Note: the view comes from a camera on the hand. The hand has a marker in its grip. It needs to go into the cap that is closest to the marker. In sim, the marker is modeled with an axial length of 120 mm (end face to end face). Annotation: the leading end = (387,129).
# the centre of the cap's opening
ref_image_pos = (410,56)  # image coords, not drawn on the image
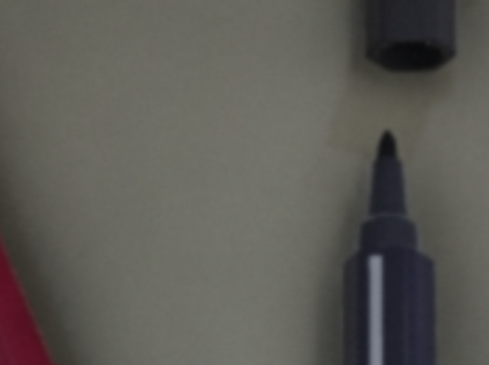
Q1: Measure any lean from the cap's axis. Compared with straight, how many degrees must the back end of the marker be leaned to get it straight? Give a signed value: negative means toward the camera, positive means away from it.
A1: +10.4°
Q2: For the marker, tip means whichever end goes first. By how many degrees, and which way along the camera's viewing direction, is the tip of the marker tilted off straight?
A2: 10.4° away from the camera
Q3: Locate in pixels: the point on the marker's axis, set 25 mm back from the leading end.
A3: (389,320)
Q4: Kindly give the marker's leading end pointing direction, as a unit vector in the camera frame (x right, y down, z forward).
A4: [-0.01, -0.96, 0.28]
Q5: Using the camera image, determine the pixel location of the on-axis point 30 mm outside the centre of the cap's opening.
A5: (410,293)
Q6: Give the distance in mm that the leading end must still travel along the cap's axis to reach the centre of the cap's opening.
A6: 9.6 mm
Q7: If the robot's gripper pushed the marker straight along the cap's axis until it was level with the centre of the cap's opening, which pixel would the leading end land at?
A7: (387,55)
